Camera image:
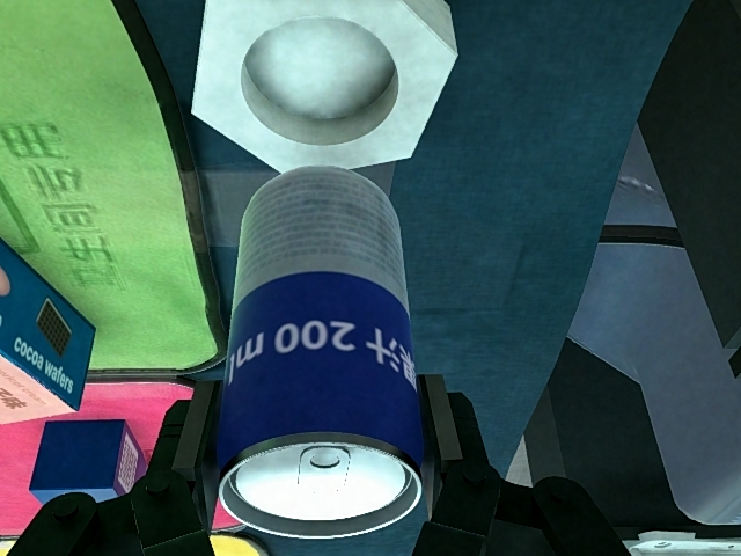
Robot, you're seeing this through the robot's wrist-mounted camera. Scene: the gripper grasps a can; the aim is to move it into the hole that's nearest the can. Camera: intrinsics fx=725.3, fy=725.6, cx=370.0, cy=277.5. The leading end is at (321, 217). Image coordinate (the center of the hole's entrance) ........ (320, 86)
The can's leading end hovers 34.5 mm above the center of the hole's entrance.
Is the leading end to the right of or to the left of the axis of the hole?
Right

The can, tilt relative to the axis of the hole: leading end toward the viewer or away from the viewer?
Away

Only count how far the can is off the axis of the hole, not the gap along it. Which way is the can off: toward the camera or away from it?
Away from the camera, 29 mm.

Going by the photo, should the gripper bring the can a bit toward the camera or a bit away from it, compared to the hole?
A bit toward the camera, 29 mm.

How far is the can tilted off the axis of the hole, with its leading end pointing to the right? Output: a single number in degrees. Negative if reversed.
0

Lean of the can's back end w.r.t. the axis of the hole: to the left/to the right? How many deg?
0°

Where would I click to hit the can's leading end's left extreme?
(252, 216)

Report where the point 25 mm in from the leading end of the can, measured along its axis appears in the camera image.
(321, 268)

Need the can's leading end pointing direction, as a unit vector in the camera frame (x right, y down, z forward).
[-0.04, -0.73, 0.68]

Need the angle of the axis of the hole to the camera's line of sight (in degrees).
38

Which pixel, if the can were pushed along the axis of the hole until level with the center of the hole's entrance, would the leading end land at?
(322, 148)
